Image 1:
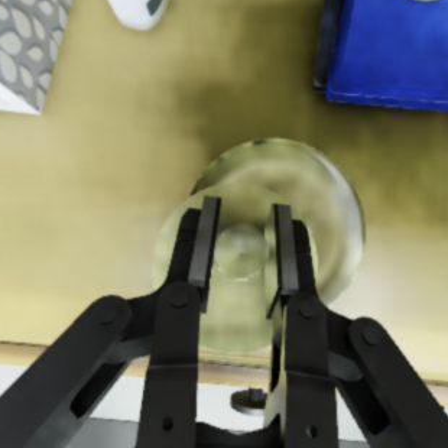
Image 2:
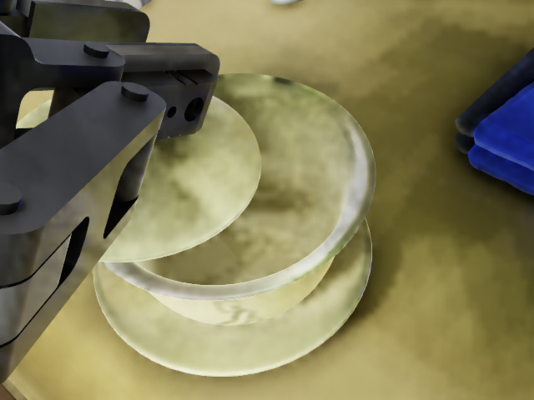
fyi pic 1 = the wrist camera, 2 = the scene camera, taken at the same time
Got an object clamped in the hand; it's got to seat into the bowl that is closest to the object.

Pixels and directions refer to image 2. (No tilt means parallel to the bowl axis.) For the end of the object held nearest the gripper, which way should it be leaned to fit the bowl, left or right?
left
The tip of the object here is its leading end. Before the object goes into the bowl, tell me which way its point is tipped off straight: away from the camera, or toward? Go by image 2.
Toward
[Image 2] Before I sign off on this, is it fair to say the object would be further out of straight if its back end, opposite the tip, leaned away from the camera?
Yes
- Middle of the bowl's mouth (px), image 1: (274,224)
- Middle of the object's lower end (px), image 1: (237,261)
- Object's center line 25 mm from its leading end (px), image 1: (240,252)
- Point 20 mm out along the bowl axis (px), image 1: (278,220)
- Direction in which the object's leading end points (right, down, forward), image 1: [-0.11, 0.37, 0.92]
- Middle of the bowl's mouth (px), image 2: (221,169)
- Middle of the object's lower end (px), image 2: (131,160)
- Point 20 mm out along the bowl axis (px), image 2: (213,120)
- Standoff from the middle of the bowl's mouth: 9.2 mm
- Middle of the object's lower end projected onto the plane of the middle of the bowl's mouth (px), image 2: (138,181)
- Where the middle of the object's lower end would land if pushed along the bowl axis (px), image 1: (237,260)
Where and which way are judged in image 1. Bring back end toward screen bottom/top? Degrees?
Toward screen bottom, 7°
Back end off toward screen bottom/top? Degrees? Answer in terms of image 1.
Toward screen top, 7°
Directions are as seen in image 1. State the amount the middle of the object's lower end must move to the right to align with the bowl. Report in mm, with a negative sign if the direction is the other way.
+18.0
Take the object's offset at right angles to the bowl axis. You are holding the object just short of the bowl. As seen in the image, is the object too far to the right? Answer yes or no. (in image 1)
No
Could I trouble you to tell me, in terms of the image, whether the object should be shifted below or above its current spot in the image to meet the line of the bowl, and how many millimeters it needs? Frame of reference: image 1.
Above, 17.4 mm
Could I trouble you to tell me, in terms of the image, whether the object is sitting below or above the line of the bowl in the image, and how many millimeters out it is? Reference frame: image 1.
Below, 17.4 mm
